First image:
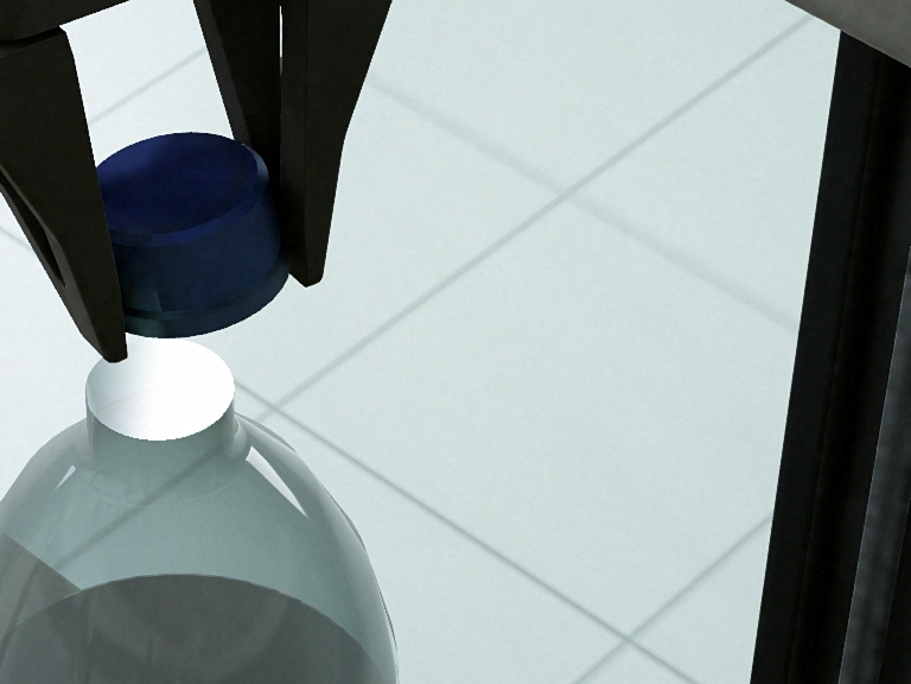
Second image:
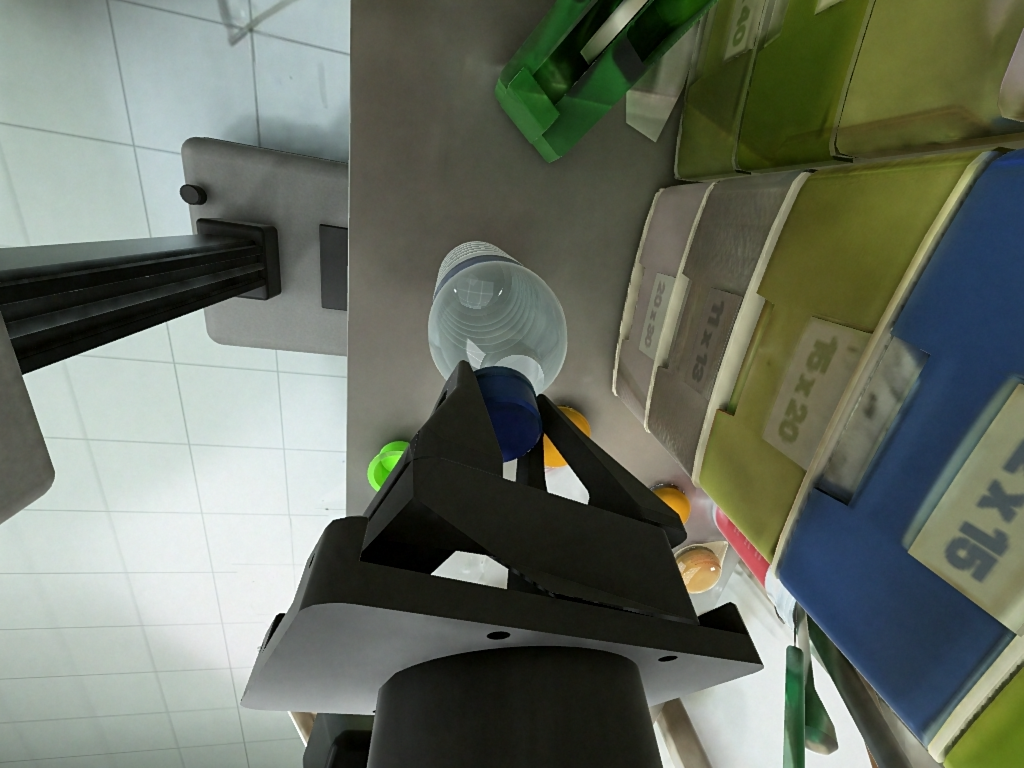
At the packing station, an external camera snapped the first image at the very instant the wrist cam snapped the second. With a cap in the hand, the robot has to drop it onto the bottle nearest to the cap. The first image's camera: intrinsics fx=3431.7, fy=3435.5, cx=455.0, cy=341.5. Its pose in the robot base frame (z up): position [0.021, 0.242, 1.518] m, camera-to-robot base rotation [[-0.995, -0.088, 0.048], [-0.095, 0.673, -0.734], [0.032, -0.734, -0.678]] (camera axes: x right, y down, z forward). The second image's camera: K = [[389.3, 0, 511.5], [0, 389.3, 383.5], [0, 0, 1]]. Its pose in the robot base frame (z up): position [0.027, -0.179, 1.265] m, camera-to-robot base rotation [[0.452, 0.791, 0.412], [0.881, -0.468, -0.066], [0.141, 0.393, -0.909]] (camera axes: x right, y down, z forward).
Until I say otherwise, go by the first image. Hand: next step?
Tilt the cap's back end 9° to the right and 6° toward the viewer, pivoting on its leading end. Shift the cap 6 mm to the left and 10 mm toward the viewer. Then slide it straight on.
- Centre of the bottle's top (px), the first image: (159, 388)
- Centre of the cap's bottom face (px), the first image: (190, 276)
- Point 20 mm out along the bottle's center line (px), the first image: (156, 303)
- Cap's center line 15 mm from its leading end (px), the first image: (174, 206)
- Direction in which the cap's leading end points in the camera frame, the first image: [0.13, 0.79, 0.60]
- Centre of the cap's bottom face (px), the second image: (493, 402)
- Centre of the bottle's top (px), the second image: (516, 381)
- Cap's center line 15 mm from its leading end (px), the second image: (497, 425)
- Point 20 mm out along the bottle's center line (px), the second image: (523, 400)
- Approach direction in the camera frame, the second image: [-0.14, -0.39, 0.91]
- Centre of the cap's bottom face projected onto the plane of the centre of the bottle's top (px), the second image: (490, 386)
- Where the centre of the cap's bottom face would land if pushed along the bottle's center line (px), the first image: (192, 346)
